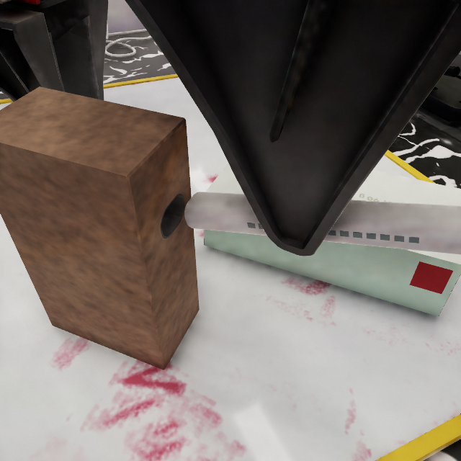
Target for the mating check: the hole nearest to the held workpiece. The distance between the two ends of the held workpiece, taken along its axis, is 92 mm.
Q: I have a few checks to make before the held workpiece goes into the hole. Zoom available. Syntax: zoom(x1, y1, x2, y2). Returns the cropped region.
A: zoom(140, 130, 280, 270)
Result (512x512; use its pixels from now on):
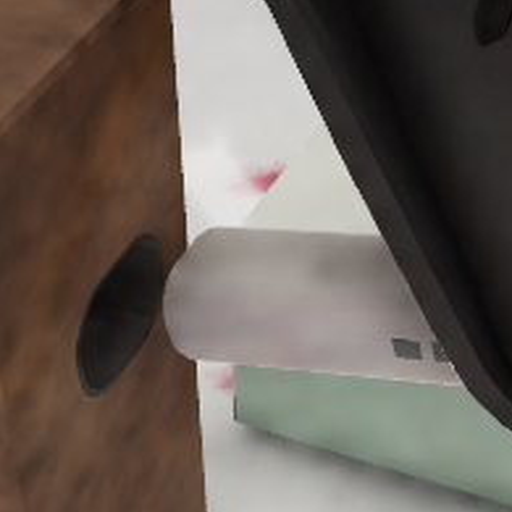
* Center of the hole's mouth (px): (121, 314)
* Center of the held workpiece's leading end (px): (194, 291)
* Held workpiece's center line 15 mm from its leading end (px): (341, 302)
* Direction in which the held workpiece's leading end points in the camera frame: [-0.90, -0.09, 0.43]
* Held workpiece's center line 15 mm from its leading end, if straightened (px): (346, 333)
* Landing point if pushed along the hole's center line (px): (170, 284)
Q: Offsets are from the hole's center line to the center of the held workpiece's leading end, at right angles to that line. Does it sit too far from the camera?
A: Yes.
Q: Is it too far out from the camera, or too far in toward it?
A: Too far out from the camera, 8.8 mm.
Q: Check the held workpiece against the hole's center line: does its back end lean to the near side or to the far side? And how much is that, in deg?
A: Near side, 10°
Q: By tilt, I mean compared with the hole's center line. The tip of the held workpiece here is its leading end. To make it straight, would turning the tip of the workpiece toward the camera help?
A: Yes
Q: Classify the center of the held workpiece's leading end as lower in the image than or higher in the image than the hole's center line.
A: Higher
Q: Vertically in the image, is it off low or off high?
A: High
